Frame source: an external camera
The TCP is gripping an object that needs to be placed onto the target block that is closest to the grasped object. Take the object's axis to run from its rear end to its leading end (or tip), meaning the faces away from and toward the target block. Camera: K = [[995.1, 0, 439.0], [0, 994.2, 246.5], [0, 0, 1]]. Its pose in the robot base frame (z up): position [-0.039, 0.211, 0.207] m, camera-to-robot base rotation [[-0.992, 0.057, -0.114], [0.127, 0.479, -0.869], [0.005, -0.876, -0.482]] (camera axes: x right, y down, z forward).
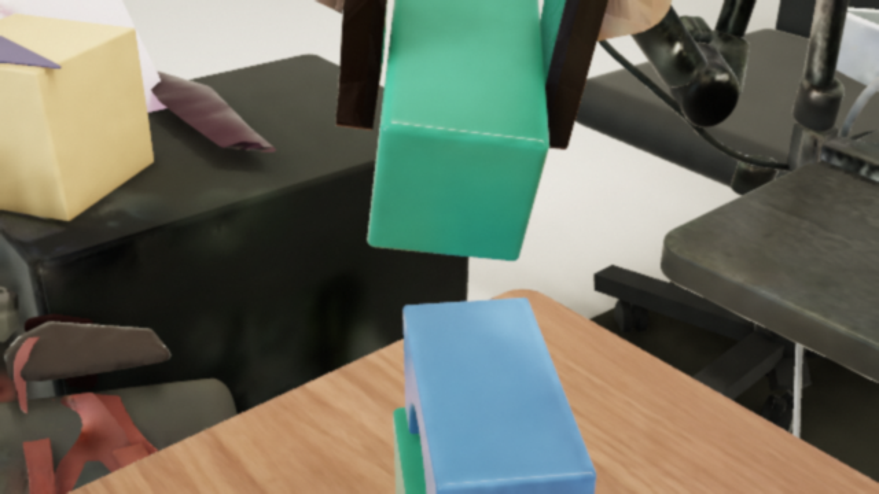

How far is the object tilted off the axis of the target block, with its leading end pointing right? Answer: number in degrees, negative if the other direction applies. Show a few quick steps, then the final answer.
Leading end at (446, 154)
20 mm back along its center line: (459, 76)
If it were straight, that would be at (447, 61)
The difference has a component of 12.8 px right
At about 5.09 px/mm, that's 12.8 / 5.09 = 2.5 mm
Its rear end leans asin(2.5 / 20) = 7° that way, so its leading end points left
So: -7

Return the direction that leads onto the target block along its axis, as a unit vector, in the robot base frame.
[0.00, 0.00, -1.00]

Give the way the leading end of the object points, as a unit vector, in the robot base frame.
[0.08, -0.30, -0.95]

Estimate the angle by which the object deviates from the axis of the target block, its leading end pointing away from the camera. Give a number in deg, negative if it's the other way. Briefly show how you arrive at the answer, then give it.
If it were straight, the object would be seen about 66° from end-on
It's seen about 50° from end-on
Its rear end leans 66 - 50 = 16° toward the camera, so its leading end points away from the camera
So: 16

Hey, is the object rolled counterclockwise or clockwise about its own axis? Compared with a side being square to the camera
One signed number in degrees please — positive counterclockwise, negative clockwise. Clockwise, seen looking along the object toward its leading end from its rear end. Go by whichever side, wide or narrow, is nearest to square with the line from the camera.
5

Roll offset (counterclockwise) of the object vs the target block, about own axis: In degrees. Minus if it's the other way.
-8

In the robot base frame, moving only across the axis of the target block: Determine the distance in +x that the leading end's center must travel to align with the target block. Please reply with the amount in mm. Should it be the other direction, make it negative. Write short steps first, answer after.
Move right ≈ 9.5 mm, along [-0.99, 0.16, 0.00]
Move away from the camera ≈ -29.3 mm, along [-0.16, -0.99, 0.00]
x: 9.5 × -0.99 + -29.3 × -0.16 = -4.7 mm
So: -4.7

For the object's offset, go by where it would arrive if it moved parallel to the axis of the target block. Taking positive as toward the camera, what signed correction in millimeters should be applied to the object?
+29.3 mm

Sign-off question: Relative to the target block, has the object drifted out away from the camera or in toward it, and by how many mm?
Out away from the camera, 29.3 mm

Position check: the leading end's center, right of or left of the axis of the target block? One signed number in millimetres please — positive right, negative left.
-9.5
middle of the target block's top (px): (488, 378)
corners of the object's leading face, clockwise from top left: (387, 62), (511, 77), (519, 265), (366, 249)
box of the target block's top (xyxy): [401, 294, 600, 489]
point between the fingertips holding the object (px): (452, 112)
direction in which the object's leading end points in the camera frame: [-0.12, 0.69, 0.71]
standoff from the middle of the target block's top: 35.7 mm
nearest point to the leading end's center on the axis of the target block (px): (494, 219)
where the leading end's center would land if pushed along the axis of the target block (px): (445, 299)
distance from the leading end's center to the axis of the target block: 30.8 mm
